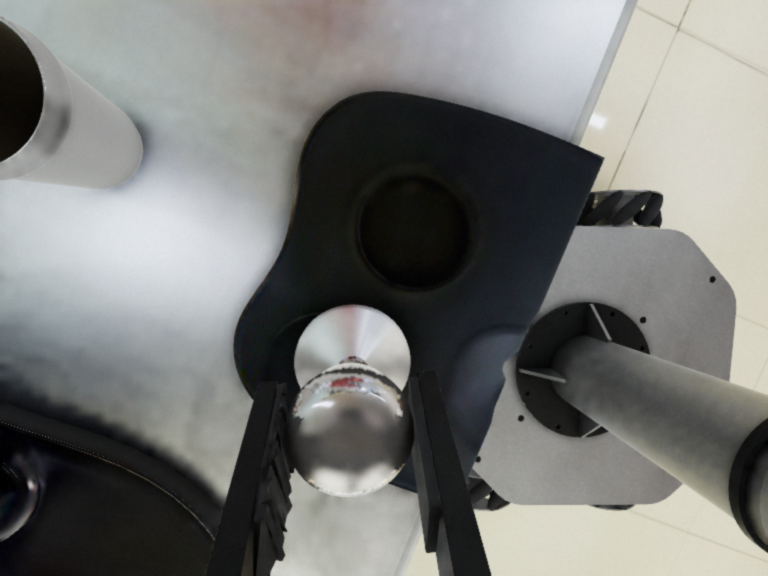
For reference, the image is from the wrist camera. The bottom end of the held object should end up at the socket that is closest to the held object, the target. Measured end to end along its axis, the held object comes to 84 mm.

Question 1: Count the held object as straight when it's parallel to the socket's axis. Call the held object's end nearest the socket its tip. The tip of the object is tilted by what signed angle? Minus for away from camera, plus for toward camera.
+4°
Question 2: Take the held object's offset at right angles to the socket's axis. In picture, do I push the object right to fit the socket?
No
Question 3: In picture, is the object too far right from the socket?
Yes
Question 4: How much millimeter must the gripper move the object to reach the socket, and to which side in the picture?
13.4 mm to the left
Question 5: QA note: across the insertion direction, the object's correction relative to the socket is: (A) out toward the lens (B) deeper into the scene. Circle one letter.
B
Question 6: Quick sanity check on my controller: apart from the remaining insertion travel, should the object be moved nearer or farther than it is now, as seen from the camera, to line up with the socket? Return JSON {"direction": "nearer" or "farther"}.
{"direction": "farther"}
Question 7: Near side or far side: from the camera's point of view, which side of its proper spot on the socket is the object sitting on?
Near side
